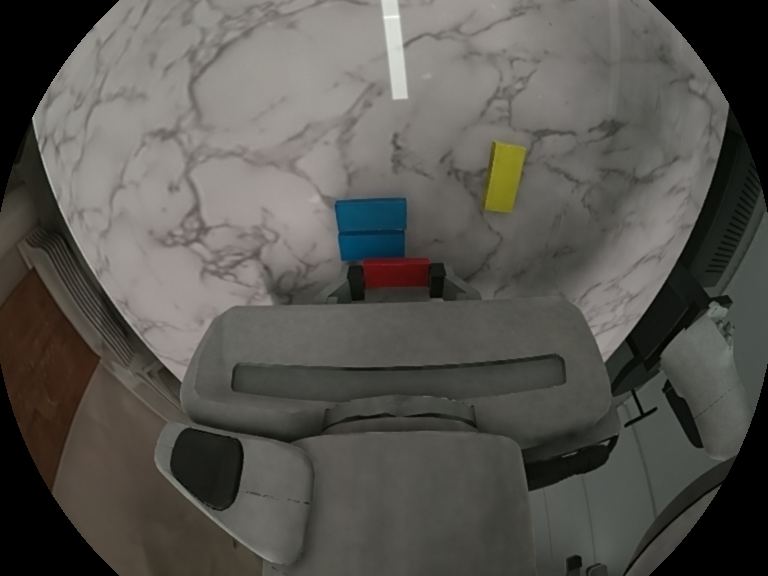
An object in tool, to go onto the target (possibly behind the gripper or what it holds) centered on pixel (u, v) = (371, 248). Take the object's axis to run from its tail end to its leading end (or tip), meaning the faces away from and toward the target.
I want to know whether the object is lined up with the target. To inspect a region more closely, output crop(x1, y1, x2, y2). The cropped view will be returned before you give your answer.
crop(270, 160, 460, 350)
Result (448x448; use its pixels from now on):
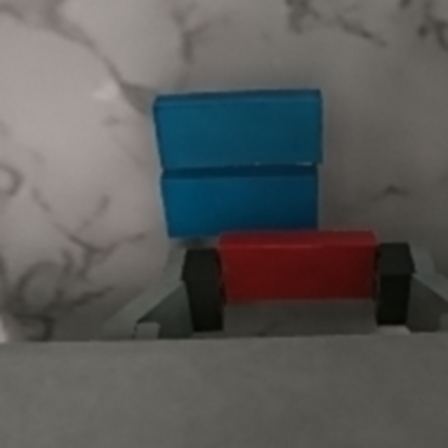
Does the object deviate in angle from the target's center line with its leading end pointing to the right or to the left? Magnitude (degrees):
0°
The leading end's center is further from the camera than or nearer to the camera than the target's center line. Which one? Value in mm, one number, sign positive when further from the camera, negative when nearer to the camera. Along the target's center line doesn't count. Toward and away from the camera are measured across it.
13.7
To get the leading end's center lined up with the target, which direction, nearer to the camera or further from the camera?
nearer
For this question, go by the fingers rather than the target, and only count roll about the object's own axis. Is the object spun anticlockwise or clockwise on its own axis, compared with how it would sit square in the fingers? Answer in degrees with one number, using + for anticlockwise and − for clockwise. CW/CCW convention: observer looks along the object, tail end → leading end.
-1
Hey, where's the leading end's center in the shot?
(297,257)
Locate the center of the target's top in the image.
(239,208)
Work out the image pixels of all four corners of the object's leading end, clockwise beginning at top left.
(219,231), (375,229), (370,282), (224,285)
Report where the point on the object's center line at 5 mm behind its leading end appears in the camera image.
(298,268)
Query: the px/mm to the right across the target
3.6
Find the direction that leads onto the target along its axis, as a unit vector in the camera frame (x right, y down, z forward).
[0.01, -0.67, 0.74]
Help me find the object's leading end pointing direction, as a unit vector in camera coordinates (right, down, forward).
[0.02, -0.66, 0.75]
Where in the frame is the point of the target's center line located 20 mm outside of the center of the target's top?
(236,252)
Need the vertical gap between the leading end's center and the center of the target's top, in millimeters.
4.3 mm
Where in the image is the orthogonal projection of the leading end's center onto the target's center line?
(239,217)
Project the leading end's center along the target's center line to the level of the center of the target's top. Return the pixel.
(297,248)
